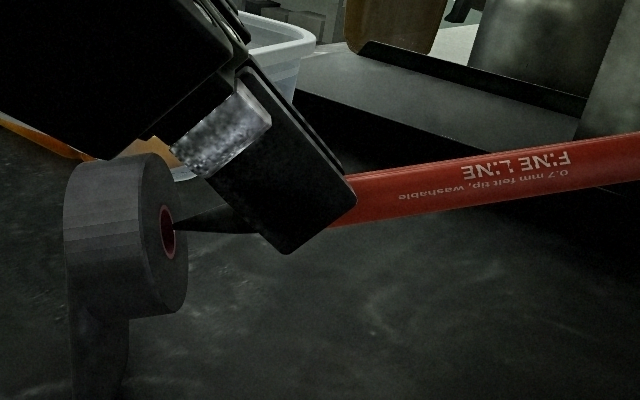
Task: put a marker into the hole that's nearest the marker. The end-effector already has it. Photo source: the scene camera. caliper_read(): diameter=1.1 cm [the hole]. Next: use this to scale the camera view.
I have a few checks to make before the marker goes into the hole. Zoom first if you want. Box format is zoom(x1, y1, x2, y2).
zoom(150, 140, 250, 240)
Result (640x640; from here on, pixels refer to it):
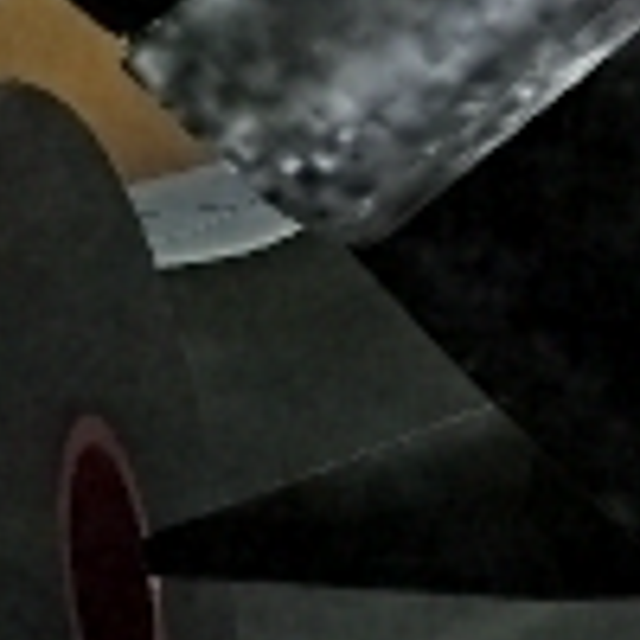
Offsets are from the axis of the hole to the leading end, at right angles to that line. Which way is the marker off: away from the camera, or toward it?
toward
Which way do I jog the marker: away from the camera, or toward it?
away
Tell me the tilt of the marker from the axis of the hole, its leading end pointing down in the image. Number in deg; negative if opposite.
1
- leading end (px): (140, 557)
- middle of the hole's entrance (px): (113, 587)
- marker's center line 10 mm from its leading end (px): (411, 515)
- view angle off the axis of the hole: 75°
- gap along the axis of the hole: 2.0 mm
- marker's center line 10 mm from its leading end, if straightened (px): (410, 518)
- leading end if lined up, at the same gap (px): (166, 579)
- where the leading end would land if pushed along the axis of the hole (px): (86, 565)
